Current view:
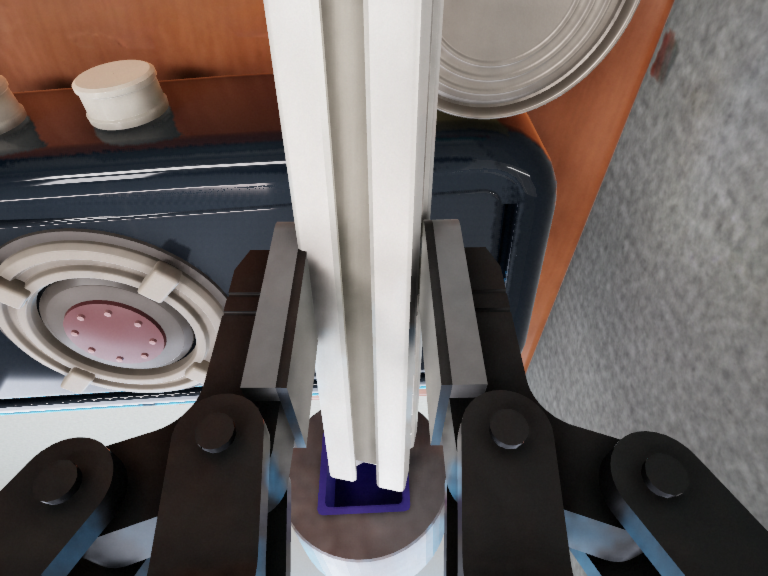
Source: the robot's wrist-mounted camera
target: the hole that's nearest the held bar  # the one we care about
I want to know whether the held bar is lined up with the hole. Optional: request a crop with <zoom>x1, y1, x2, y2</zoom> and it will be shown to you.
<zoom>240, 240, 570, 570</zoom>
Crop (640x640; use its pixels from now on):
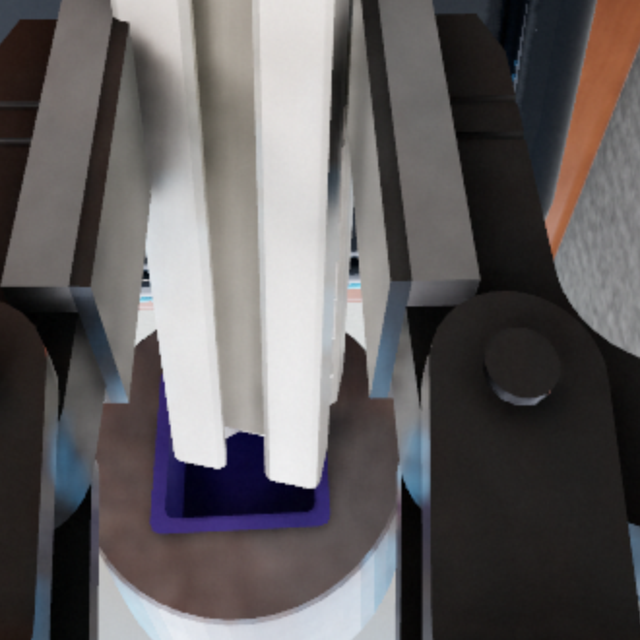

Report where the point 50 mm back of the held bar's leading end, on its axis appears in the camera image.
(254, 163)

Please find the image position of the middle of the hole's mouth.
(240, 441)

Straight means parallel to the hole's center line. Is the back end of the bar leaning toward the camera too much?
No

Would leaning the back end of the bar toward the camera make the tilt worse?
No

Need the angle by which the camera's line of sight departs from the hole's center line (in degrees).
25°

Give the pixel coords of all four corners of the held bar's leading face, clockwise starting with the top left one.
(212, 337), (344, 362), (318, 490), (171, 458)

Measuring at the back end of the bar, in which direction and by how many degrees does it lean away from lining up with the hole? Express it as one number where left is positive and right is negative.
-5°

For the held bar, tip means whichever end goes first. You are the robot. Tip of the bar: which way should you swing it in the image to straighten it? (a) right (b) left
a

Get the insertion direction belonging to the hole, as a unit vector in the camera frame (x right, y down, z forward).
[0.07, 0.70, 0.71]

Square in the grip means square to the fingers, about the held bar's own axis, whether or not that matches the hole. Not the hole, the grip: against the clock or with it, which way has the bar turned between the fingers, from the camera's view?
with

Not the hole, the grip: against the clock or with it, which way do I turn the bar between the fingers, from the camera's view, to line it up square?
against

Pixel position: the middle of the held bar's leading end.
(261, 408)

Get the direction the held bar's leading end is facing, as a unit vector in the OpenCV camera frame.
[0.01, 0.77, 0.63]

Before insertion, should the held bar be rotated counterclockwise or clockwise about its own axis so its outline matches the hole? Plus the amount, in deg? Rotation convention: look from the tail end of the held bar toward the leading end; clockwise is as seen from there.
counterclockwise, 14°

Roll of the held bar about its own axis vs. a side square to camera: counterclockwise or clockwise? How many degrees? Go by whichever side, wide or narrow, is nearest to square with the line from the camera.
clockwise, 15°

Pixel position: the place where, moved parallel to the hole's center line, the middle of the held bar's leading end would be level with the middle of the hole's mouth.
(267, 439)

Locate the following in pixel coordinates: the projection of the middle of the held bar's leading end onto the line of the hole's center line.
(233, 411)

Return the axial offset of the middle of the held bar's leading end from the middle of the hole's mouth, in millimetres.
10 mm

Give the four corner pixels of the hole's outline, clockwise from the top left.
(173, 379), (309, 372), (315, 511), (164, 519)
